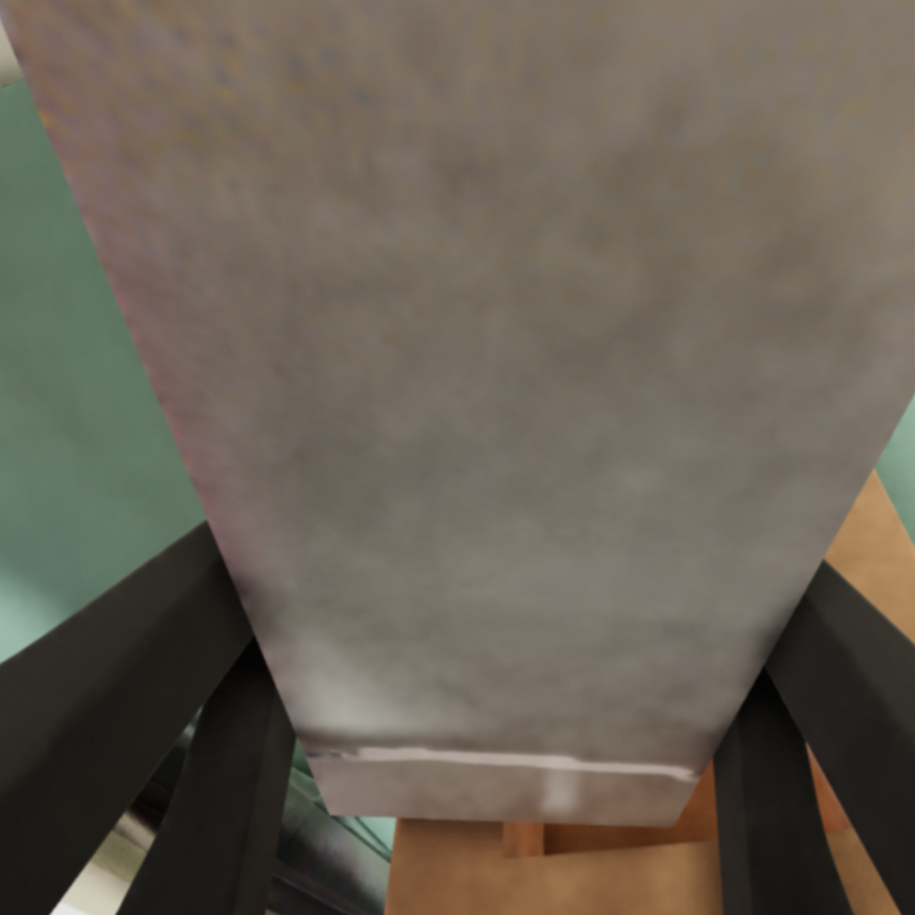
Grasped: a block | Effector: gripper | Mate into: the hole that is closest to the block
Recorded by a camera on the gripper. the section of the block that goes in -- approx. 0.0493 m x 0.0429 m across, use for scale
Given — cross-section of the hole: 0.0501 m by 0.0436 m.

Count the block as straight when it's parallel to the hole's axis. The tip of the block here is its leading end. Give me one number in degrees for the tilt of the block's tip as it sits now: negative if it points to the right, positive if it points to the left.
+14°

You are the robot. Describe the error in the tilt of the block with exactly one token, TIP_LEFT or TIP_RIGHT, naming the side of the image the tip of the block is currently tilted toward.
TIP_LEFT

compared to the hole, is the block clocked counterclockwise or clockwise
clockwise

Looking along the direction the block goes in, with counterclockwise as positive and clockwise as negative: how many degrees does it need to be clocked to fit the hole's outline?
2°

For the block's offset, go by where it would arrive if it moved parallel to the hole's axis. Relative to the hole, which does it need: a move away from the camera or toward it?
toward

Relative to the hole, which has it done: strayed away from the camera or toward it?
away

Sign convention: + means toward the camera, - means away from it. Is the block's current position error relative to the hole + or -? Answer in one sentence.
The error is -.

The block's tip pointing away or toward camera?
away

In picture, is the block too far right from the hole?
No

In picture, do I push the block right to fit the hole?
Yes

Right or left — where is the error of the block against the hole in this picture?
Left
